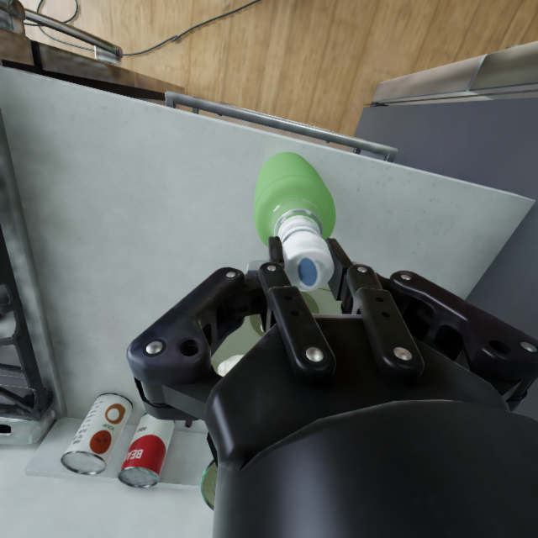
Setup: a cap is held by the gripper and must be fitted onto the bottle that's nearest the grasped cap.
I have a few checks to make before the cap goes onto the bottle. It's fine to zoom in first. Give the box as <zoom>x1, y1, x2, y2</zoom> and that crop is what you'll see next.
<zoom>260, 190, 360, 290</zoom>
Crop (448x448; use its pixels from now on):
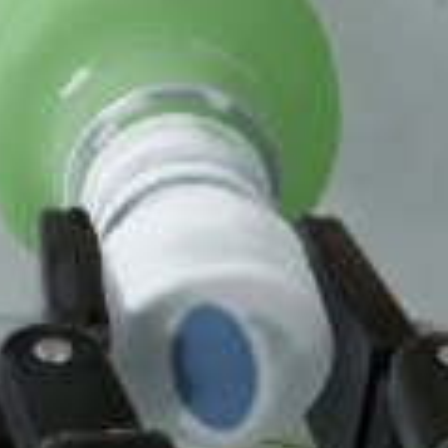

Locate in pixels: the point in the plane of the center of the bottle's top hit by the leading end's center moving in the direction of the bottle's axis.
(187, 259)

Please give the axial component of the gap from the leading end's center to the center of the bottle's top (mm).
9.5 mm

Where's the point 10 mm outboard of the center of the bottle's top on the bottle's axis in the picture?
(196, 290)

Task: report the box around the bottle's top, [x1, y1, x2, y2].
[95, 171, 280, 339]

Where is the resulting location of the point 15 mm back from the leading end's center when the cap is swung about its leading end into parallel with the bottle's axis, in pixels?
(209, 345)

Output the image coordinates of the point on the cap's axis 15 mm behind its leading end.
(212, 360)

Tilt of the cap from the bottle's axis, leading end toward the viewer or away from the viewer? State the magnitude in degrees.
toward, 9°

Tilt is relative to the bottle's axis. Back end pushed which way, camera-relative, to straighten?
Toward the camera.

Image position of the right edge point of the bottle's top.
(280, 234)

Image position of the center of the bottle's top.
(188, 258)

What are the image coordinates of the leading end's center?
(195, 290)

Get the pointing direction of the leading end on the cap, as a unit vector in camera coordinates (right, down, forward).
[-0.04, -0.62, 0.78]
